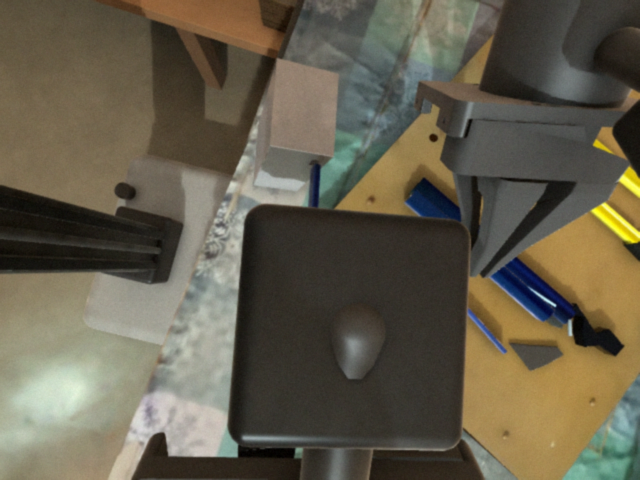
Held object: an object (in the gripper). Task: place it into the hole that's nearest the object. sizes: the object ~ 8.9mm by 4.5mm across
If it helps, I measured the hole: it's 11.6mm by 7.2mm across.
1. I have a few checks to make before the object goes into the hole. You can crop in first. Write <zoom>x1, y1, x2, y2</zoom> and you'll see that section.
<zoom>270, 140, 370, 240</zoom>
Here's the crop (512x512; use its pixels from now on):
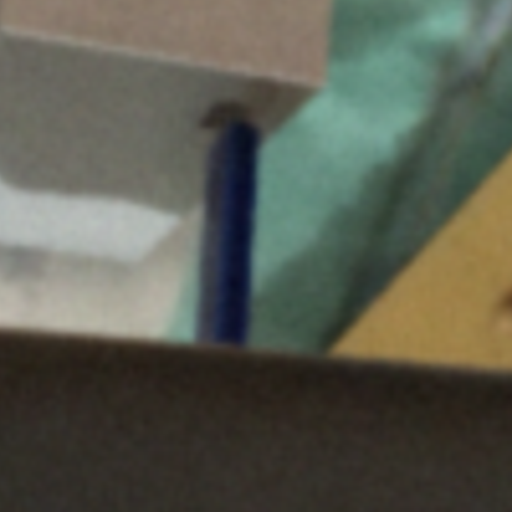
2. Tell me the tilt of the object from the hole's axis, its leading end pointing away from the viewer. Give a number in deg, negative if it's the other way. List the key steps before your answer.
If it were straight, the object would be seen about 72° from end-on
It's seen about 63° from end-on
Its tail end leans 72 - 63 = 9° toward the viewer, so its leading end points away from the viewer
Answer: 9
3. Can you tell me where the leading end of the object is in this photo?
(234, 136)
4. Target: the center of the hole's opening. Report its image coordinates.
(233, 117)
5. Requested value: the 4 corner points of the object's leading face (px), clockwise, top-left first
(230, 118), (262, 126), (237, 153), (206, 146)
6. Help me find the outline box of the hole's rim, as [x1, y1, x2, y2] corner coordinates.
[195, 99, 272, 134]
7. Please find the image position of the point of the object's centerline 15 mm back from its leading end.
(227, 240)
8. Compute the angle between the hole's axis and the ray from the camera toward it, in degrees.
71
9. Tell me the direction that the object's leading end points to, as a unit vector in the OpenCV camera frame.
[0.05, -0.97, 0.25]
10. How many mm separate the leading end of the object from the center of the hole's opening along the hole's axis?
1.9 mm
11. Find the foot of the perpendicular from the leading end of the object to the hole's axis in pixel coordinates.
(232, 131)
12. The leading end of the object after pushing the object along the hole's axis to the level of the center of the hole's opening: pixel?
(235, 122)
